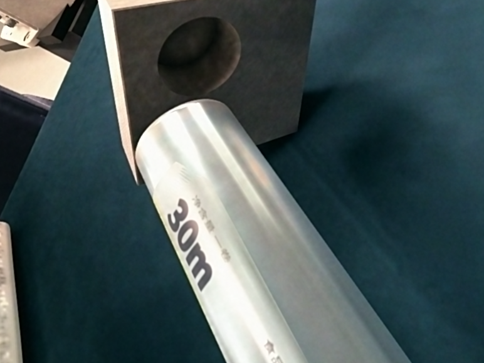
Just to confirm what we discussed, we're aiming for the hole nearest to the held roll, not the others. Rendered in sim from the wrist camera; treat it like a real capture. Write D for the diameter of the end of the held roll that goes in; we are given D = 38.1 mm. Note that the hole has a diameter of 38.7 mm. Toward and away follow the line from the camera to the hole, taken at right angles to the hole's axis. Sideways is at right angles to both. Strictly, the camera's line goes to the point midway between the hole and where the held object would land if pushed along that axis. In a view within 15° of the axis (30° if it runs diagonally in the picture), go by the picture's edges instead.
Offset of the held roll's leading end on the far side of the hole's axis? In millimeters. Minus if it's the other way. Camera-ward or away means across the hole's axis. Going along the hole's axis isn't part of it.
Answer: 0

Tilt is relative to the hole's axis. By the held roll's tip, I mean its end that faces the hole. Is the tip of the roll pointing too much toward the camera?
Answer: Yes

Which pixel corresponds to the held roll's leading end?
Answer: (183, 134)

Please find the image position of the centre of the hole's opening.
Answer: (201, 58)

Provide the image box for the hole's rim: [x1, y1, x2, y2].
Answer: [157, 16, 241, 95]

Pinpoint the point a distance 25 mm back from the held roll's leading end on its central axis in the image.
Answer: (216, 190)

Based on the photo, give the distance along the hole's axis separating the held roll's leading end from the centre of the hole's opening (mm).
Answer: 32 mm

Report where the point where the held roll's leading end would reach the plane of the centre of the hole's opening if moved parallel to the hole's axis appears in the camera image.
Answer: (157, 88)

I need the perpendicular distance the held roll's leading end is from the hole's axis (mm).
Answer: 23 mm
